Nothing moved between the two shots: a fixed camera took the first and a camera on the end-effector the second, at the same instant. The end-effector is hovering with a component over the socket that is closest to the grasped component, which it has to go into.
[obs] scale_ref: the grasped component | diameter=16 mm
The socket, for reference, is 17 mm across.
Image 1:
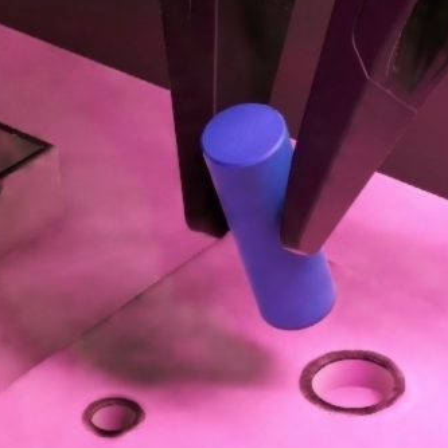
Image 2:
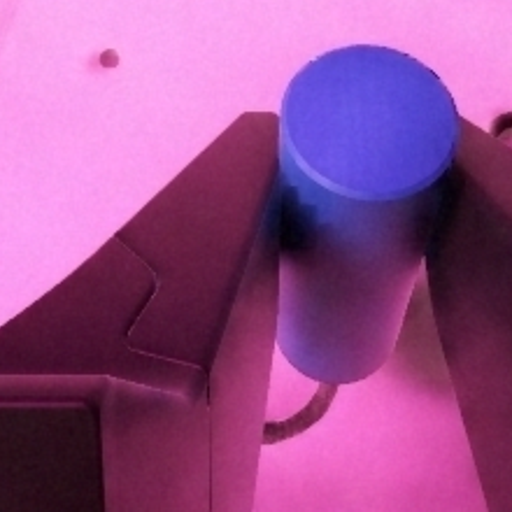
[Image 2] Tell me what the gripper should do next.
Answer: Swing the component's back end 4° to the left and 18° toward the bottom of the picture, pivoting on its leading end. Shift the component 10.3 mm to the left and 4.4 mm toward the bottom of the picture. Then guide it straight in.
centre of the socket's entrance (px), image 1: (353, 381)
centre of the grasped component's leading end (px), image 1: (297, 300)
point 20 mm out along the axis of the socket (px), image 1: (353, 303)
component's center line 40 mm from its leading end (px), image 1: (253, 167)
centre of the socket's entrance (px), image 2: (264, 358)
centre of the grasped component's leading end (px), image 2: (334, 320)
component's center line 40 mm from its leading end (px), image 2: (361, 166)
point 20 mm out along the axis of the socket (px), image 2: (254, 357)
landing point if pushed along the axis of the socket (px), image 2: (335, 325)
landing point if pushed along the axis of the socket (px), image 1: (298, 381)
